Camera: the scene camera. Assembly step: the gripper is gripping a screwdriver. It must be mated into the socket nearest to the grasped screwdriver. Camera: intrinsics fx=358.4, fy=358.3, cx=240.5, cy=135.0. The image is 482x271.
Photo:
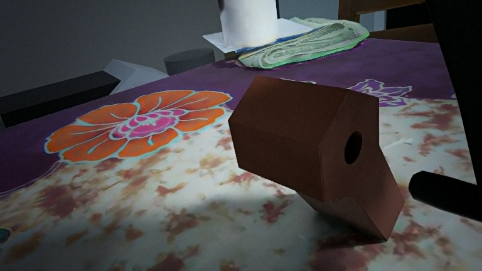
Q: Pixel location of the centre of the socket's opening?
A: [353, 147]
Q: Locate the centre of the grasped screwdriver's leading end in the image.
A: [412, 182]
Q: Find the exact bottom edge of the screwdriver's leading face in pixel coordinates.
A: [408, 196]
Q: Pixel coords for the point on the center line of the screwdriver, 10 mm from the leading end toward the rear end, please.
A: [446, 193]
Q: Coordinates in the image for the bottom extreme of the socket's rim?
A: [348, 164]
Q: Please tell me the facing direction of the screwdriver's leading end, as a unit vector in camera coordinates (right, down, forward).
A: [-0.71, -0.23, 0.66]
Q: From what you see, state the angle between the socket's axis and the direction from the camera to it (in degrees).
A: 64.3
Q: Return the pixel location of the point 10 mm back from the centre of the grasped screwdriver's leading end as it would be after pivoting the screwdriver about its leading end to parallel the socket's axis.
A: [446, 193]
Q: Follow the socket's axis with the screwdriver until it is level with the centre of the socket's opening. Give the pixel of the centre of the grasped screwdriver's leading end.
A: [341, 161]
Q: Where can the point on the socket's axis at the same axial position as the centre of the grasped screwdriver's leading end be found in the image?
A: [423, 166]
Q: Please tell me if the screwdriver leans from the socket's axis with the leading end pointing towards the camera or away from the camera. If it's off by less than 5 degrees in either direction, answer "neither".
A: neither
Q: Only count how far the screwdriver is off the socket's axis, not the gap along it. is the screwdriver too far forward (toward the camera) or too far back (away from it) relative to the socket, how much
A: too far forward, 6.1 mm
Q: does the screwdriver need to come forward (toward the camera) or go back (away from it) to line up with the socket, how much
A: back, 6.1 mm
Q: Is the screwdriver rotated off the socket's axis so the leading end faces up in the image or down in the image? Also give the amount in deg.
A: 0.3 degrees up
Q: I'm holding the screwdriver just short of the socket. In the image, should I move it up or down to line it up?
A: up
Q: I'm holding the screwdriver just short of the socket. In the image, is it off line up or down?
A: down
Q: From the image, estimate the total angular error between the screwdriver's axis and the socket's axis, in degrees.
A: 1.5
